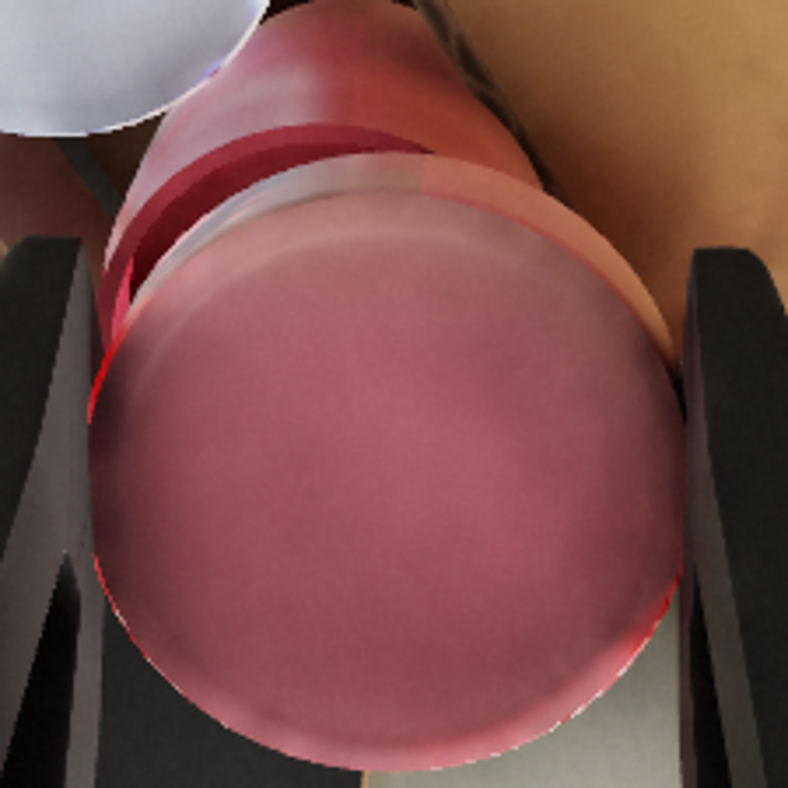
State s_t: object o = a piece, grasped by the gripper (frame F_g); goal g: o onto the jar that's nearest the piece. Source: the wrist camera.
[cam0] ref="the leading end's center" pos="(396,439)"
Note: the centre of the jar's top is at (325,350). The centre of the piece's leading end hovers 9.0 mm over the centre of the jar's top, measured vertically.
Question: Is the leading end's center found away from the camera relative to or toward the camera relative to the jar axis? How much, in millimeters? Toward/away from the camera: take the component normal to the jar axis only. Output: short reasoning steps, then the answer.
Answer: Leading end at (396,439), jar at (325,350)
Gap along the axis ≈ 9.0 mm
Pushed straight on, it lands at (399,389)
Its miss has a component of 30.7 px away from the camera
Scale that way ≈ 17.69 px/mm
Offset = 30.7 / 17.69 = 1.7 mm
Answer: away, 1.7 mm
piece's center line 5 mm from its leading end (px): (392,468)
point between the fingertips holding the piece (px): (392,307)
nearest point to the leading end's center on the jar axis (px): (318,399)
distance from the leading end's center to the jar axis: 4.5 mm
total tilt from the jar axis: 1 degree
